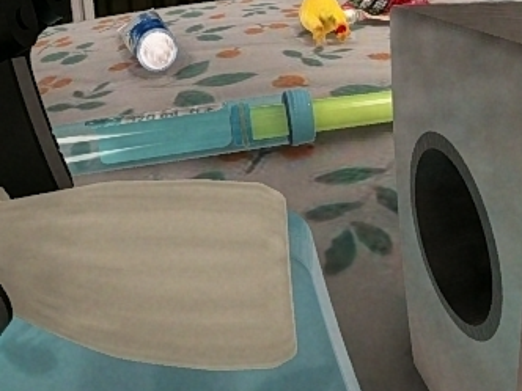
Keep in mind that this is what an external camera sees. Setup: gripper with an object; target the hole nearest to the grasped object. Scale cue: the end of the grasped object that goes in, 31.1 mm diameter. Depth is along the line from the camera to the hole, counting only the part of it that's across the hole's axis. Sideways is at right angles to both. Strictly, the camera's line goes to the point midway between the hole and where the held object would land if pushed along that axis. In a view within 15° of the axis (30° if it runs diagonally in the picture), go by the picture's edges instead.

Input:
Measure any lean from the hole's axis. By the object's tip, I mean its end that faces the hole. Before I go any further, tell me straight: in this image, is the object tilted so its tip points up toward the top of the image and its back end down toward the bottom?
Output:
No
